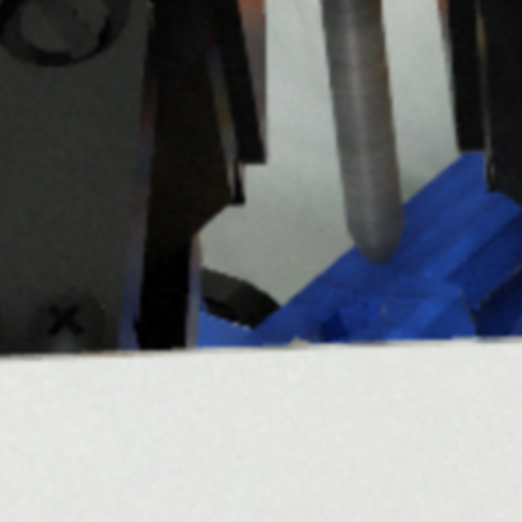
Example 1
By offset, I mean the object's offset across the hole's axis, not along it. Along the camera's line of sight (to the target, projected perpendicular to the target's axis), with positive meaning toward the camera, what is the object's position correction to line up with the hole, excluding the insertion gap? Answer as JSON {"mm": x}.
{"mm": 3}
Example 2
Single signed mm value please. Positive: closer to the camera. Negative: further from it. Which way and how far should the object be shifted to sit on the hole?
3
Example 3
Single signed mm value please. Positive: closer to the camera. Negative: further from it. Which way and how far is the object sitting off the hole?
-3
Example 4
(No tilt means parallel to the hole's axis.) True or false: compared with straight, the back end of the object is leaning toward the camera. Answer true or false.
true
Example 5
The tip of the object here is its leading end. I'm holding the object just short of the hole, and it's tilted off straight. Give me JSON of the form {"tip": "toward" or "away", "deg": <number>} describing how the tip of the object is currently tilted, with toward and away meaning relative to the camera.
{"tip": "away", "deg": 16}
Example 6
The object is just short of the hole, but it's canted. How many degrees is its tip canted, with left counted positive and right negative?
+13°
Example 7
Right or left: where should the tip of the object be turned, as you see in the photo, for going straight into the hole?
right
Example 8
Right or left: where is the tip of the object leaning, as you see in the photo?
left
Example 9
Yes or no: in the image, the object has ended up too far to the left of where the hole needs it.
No
